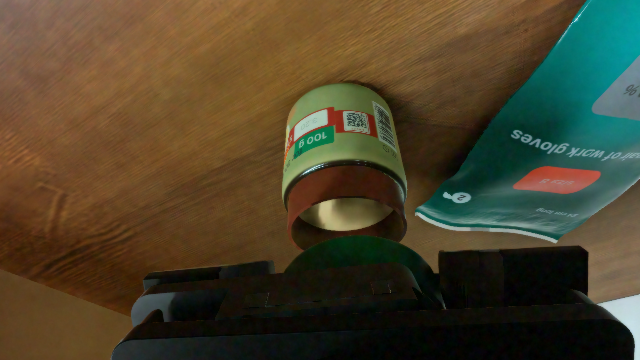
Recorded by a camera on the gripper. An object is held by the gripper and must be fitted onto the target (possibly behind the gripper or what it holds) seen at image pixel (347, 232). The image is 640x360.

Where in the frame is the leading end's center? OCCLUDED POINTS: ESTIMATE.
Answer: (357, 298)

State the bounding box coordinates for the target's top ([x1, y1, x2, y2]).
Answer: [288, 195, 407, 261]

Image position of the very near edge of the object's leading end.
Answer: (353, 234)

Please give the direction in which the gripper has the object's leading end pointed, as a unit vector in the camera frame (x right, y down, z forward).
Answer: [0.04, -0.50, 0.87]

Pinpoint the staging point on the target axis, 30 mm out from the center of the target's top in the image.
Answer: (351, 288)

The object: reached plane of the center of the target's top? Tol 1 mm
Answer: no

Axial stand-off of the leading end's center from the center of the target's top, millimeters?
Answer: 39.8 mm

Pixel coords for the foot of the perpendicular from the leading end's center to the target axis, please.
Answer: (352, 309)

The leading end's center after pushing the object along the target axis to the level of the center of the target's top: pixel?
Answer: (351, 219)

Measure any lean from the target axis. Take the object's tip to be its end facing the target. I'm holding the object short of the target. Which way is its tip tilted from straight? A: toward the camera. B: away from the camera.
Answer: B

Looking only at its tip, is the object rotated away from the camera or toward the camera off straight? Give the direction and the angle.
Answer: Away from the camera, 20.2°

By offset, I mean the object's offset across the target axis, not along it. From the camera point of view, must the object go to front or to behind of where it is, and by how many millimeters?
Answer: To behind, 10.6 mm

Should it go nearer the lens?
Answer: No

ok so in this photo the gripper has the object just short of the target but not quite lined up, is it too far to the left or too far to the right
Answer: too far to the right

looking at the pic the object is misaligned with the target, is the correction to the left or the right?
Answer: to the left

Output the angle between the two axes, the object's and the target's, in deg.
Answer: 20.2
